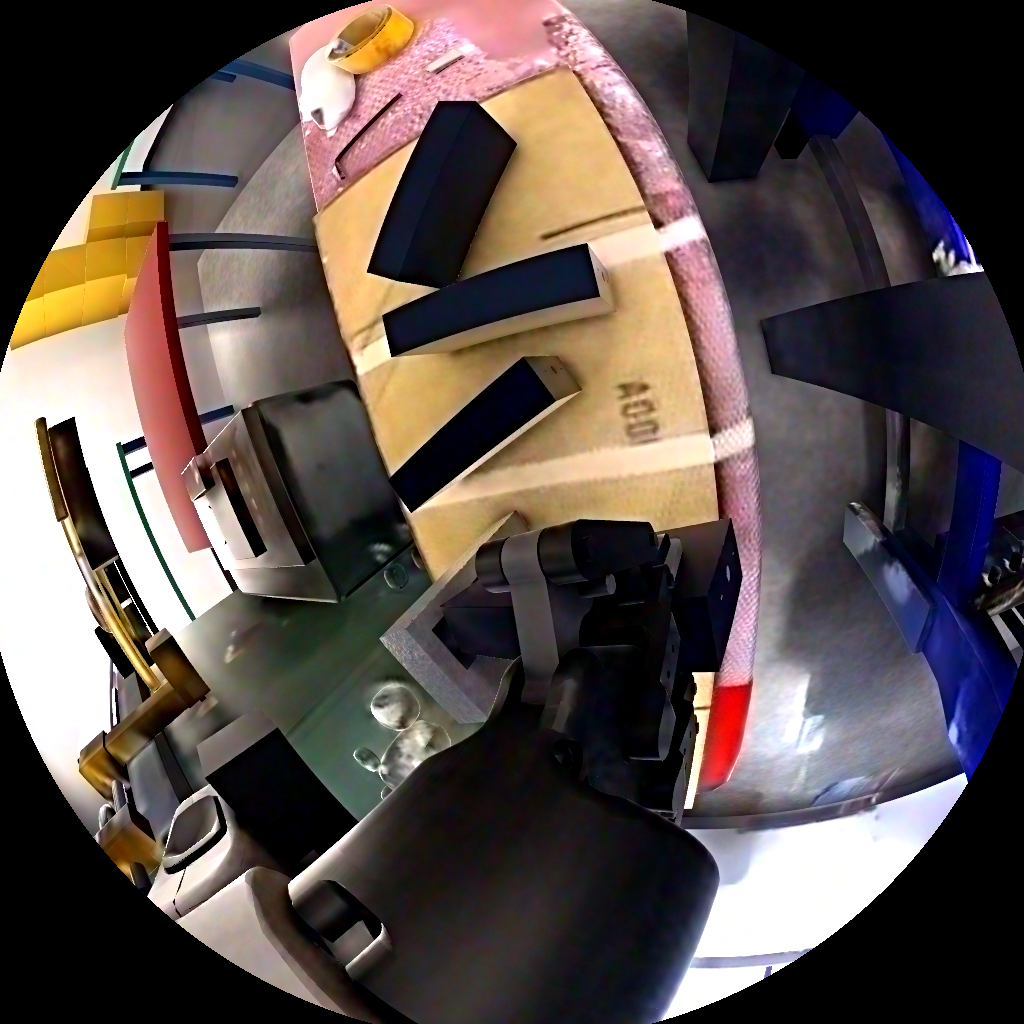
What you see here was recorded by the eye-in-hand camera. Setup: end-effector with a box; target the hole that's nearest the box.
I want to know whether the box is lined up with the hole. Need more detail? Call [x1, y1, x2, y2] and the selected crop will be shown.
[300, 400, 790, 890]
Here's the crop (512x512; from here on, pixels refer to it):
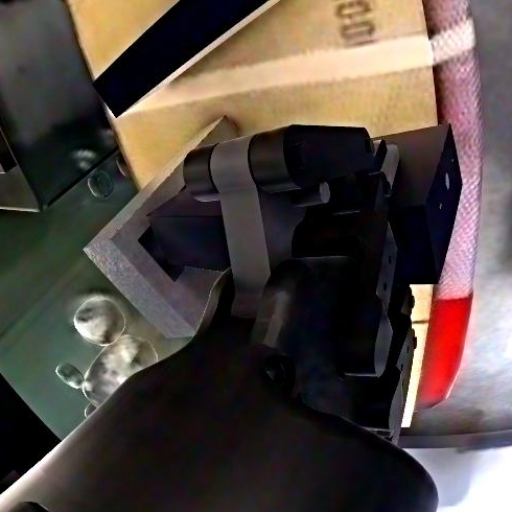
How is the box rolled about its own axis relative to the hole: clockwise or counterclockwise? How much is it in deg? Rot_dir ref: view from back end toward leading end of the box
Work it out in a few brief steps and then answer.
Across its leading end, its midline runs from (188, 186) to (208, 231)
Matched to the hole, that would run from (185, 188) to (211, 229)
So it's rolled about 9° clockwise
Answer: 9 degrees clockwise
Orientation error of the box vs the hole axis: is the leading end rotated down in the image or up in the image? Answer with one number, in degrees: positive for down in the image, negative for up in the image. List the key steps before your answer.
Leading end at (198, 209)
50 mm back along its center line: (258, 207)
If it were straight, that would be at (257, 183)
The difference has a component of 22.6 px down in the image
At about 1.76 px/mm, that's 22.6 / 1.76 = 12.8 mm
Its back end leans asin(12.8 / 50) = 15° that way, so its leading end points up in the image
Answer: -15
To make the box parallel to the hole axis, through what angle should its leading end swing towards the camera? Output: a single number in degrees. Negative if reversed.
8
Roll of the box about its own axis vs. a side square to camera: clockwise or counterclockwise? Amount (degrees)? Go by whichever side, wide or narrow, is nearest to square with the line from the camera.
29 degrees counterclockwise
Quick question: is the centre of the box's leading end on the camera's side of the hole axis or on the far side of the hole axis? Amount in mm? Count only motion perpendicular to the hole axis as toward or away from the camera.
1.4 mm to the far side
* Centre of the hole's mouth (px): (185, 223)
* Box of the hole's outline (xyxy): [137, 173, 223, 282]
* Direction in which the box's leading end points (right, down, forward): [-0.71, 0.19, 0.68]
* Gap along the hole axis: 15.0 mm
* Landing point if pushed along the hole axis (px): (183, 215)
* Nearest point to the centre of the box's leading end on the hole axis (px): (200, 217)
